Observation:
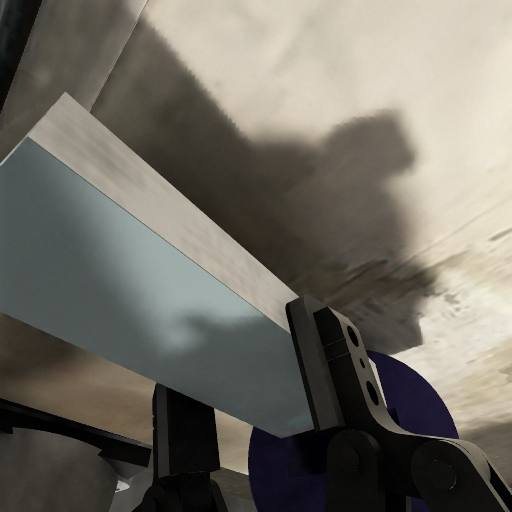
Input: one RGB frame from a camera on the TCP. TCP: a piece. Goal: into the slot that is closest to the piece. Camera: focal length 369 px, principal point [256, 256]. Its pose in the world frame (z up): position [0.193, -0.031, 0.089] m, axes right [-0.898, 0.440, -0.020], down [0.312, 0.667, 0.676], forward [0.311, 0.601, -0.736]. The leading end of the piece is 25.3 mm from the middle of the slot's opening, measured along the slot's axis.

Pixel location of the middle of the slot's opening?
[341, 442]
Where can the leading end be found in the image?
[326, 401]
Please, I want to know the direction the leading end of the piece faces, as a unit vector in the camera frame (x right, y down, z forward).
[0.61, 0.54, 0.57]
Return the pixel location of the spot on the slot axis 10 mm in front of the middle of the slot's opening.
[335, 434]
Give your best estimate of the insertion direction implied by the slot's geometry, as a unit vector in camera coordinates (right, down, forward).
[0.44, 0.67, 0.60]
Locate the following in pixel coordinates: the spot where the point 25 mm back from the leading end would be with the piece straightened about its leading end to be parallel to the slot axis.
[306, 374]
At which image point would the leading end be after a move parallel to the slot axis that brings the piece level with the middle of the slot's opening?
[344, 424]
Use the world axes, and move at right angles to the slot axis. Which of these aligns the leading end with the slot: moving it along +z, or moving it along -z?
+z
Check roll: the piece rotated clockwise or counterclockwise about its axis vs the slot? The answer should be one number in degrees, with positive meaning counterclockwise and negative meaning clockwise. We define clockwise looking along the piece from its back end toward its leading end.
0.9
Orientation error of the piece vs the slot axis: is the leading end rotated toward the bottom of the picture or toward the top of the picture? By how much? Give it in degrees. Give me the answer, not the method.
3.6° up
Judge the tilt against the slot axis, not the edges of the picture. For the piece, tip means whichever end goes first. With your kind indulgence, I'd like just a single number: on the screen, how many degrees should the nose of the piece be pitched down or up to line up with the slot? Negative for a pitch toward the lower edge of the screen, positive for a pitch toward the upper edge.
-3.6°
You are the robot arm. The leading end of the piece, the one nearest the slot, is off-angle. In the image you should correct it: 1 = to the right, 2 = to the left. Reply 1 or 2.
2
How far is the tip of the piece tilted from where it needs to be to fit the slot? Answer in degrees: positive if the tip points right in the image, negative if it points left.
+11.7°
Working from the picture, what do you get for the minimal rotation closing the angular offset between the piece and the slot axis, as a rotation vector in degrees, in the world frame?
[4, 0, -12]
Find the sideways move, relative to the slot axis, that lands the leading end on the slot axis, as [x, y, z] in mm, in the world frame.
[2.3, 0.0, 7.9]
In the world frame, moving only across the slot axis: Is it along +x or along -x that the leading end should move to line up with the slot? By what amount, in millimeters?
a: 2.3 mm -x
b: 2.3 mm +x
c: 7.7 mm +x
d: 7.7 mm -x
b
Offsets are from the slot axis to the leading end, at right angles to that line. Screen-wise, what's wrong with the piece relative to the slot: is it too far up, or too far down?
It's too far up on the screen.
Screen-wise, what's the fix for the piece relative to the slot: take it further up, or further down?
Take it further down on the screen.
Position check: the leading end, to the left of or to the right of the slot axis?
right
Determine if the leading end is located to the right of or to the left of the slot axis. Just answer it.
right
